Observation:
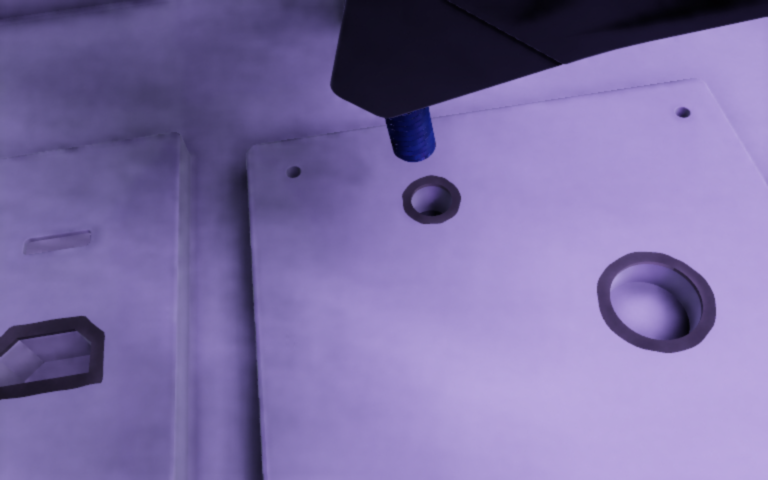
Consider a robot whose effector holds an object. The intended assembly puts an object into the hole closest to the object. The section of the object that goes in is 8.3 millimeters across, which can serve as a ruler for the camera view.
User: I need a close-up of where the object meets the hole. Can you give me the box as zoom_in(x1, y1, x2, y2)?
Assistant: zoom_in(340, 80, 520, 260)
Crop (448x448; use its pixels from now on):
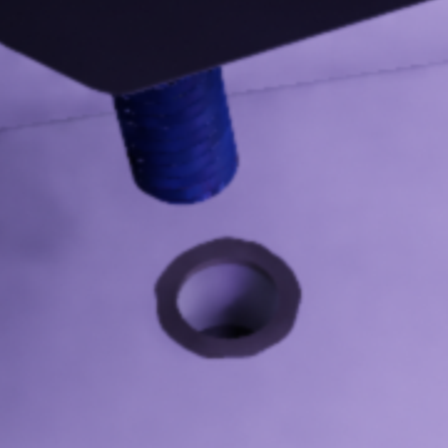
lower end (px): (185, 168)
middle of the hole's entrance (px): (228, 297)
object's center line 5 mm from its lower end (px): (175, 123)
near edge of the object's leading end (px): (185, 209)
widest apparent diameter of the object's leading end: 107 px
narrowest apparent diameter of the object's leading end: 79 px
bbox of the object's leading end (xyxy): [133, 129, 238, 209]
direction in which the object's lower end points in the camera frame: [0.19, 0.56, 0.81]
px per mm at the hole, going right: 11.6
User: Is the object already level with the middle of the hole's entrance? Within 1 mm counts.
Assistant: no
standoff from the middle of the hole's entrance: 1.9 cm
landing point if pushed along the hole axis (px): (189, 318)
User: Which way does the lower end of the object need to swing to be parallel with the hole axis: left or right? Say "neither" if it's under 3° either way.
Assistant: left
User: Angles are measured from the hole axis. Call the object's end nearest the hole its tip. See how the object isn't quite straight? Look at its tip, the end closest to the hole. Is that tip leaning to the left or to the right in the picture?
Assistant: Right
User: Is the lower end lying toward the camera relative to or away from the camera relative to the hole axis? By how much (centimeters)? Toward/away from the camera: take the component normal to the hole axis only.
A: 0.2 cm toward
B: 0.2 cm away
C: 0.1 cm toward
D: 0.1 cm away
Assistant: A
